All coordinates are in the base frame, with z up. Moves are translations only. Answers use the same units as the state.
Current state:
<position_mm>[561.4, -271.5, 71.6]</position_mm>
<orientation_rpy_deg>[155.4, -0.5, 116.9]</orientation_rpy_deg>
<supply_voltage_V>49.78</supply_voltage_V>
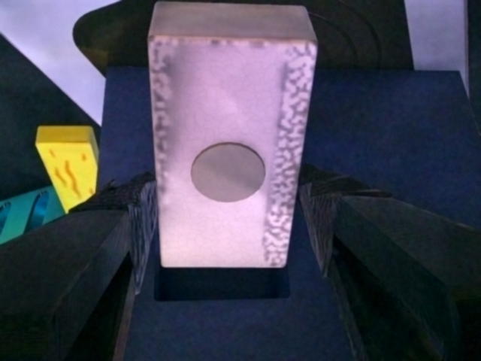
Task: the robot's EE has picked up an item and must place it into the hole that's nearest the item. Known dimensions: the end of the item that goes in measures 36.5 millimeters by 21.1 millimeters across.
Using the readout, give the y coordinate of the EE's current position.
-271.5
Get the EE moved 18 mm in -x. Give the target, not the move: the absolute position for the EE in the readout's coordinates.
[543.4, -271.5, 71.6]
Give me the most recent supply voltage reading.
49.78 V
